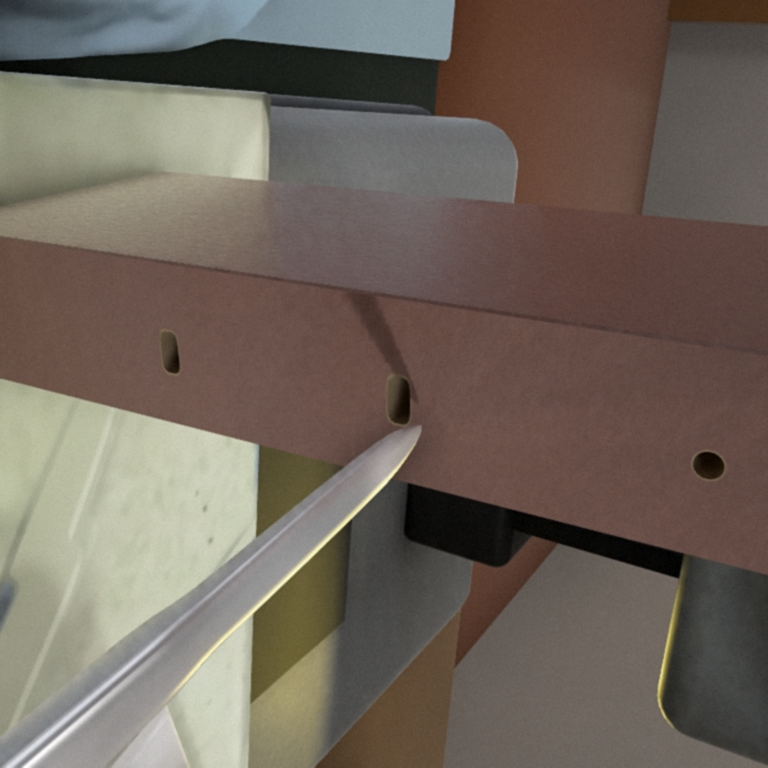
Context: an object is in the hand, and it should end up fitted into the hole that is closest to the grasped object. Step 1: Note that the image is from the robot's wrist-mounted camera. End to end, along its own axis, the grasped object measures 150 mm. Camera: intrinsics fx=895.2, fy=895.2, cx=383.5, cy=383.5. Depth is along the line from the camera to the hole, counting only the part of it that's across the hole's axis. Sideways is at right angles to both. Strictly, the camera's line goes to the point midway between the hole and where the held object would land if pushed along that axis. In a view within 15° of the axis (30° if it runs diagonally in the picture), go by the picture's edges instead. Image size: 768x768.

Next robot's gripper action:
Tilt the object's back end 7° away from the viewer, pivoting on its leading end. Shift the object 4.4 mm toward the top of the picture and 1.8 mm away from the viewer. Then guide it straight in.
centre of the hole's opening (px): x=398, y=400
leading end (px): x=420, y=428
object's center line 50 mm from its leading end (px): x=175, y=645
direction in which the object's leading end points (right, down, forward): [0.40, -0.28, 0.87]
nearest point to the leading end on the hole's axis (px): x=389, y=407
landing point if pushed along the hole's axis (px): x=429, y=420
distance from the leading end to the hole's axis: 4.8 mm
